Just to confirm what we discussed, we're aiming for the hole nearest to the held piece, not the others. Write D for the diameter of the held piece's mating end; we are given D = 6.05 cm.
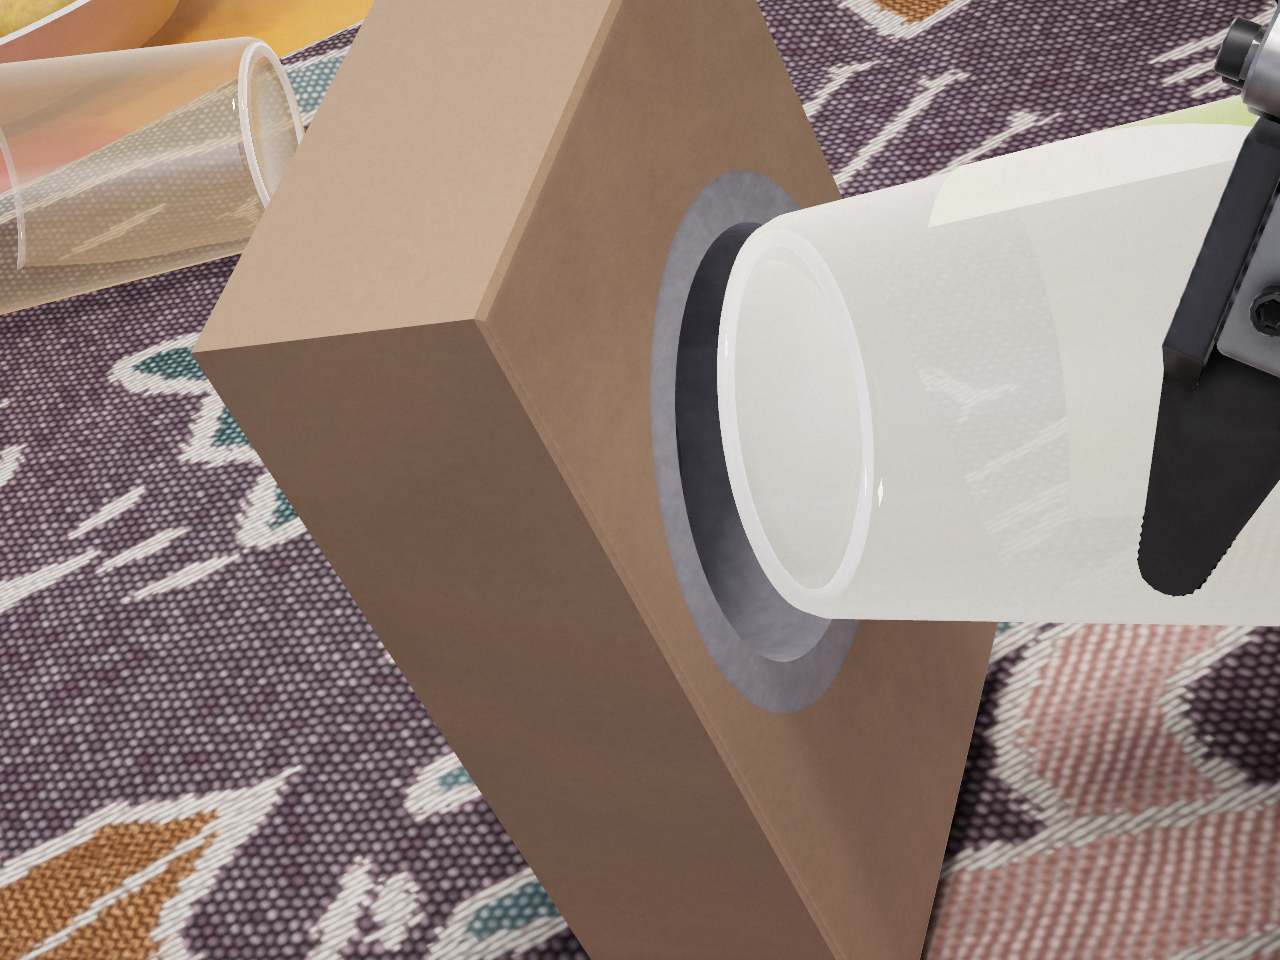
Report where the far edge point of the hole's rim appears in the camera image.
[854, 433]
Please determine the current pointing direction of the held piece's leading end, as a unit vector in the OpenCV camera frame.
[-0.90, 0.12, 0.41]
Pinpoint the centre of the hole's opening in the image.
[772, 441]
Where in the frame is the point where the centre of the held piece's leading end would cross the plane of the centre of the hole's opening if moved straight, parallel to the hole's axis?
[764, 427]
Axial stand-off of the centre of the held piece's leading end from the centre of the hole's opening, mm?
3.3 mm
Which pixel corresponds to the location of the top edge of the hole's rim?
[751, 221]
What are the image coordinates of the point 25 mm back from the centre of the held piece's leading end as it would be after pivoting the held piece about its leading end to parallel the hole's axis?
[957, 408]
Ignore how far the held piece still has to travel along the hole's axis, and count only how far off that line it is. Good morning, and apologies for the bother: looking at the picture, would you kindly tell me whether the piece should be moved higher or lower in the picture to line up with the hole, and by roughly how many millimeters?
Lower, by 2.1 mm
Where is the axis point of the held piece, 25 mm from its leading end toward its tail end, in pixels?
[959, 401]
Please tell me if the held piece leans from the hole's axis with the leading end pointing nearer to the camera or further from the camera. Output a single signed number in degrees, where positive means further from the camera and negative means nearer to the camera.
-2
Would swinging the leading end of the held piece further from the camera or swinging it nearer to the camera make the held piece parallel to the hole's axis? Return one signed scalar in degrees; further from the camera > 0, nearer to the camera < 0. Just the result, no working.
+2
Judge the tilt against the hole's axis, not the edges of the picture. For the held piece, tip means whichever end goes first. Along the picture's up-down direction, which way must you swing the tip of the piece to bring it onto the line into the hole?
Upward
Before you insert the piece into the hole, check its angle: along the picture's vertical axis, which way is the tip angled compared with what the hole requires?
Down
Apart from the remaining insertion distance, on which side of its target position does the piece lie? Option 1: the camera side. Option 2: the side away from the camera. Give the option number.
1
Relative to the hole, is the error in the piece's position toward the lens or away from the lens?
Toward the lens
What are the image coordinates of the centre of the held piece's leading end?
[786, 425]
